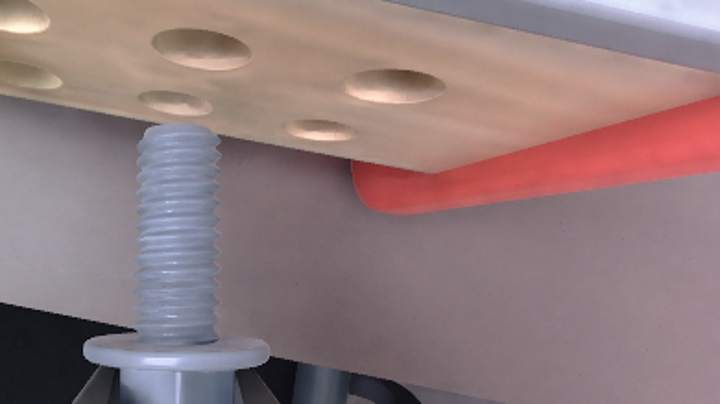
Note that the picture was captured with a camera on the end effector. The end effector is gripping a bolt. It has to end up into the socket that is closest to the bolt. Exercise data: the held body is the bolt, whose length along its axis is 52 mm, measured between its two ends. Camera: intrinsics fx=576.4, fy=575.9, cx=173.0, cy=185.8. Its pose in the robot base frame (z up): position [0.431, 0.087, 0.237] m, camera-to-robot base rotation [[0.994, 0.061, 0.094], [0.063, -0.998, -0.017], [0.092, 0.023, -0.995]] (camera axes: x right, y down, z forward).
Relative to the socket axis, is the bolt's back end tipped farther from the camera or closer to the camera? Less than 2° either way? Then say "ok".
ok
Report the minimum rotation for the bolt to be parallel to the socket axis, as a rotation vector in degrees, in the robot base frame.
[1, -1, -8]
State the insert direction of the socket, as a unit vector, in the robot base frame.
[0.11, 0.98, -0.16]
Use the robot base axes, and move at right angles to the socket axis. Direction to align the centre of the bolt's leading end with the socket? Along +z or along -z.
+z
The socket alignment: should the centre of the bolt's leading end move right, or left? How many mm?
Right, 1 mm
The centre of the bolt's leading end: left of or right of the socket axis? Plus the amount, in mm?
Left, 1 mm
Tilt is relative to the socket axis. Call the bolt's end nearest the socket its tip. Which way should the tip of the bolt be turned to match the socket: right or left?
Right
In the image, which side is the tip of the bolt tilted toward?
Left
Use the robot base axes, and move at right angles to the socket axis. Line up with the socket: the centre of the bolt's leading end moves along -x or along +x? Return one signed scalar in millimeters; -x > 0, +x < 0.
0
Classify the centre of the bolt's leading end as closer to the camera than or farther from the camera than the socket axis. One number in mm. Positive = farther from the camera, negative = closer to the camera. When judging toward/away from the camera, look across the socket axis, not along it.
+12
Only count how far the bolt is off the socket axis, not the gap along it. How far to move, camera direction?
12 mm toward the camera.
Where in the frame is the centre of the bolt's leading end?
(181, 132)
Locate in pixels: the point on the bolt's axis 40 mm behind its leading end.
(179, 349)
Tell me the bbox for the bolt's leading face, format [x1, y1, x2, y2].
[143, 121, 219, 140]
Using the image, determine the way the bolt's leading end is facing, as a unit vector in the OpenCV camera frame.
[0.01, -0.99, 0.16]
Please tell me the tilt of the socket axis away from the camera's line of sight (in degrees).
67.7°
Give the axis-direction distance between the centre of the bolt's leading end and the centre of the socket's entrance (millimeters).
12 mm
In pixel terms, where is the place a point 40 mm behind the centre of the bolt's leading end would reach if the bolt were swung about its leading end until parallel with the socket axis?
(147, 346)
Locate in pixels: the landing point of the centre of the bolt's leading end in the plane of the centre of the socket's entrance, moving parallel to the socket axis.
(190, 72)
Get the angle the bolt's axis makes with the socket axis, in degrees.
8.1°
